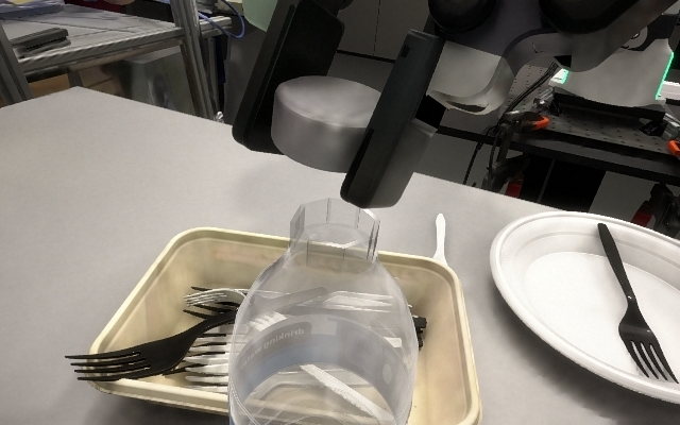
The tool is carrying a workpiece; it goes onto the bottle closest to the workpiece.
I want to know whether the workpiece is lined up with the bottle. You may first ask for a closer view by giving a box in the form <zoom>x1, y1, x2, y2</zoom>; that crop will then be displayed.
<zoom>200, 40, 470, 310</zoom>
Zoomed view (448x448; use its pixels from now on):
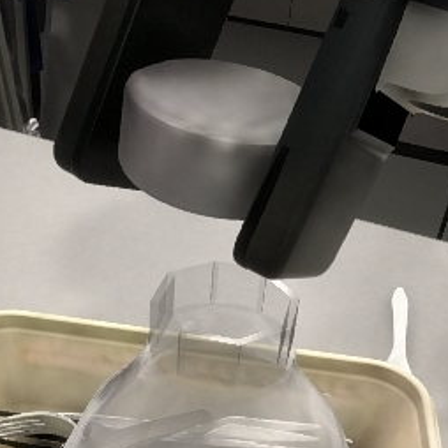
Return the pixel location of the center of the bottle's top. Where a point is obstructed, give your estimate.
(226, 299)
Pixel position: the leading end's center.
(216, 171)
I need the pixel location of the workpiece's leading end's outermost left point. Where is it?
(118, 153)
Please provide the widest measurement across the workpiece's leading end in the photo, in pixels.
198
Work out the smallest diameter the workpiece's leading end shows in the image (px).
91
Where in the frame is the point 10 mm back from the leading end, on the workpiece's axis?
(227, 108)
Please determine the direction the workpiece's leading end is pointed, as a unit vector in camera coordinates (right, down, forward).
[-0.18, 0.80, 0.58]
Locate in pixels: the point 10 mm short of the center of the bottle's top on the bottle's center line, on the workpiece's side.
(231, 245)
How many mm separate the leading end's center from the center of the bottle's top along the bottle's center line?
20 mm
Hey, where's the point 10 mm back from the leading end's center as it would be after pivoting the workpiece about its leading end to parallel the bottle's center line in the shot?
(221, 106)
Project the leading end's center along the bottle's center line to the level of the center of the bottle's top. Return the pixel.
(207, 285)
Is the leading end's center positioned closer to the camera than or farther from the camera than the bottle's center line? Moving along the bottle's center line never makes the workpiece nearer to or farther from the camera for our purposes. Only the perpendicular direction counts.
farther
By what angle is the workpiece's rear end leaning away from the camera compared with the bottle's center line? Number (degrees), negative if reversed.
-3
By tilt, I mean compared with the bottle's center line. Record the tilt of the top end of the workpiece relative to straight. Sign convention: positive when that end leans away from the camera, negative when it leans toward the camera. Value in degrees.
-3°
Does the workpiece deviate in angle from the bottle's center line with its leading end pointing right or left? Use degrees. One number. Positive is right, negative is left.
-6
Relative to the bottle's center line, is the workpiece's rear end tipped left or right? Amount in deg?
6 degrees right
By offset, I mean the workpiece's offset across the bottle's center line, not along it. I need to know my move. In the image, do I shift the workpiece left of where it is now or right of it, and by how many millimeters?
Right of it, 3 mm
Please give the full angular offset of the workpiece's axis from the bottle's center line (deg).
7
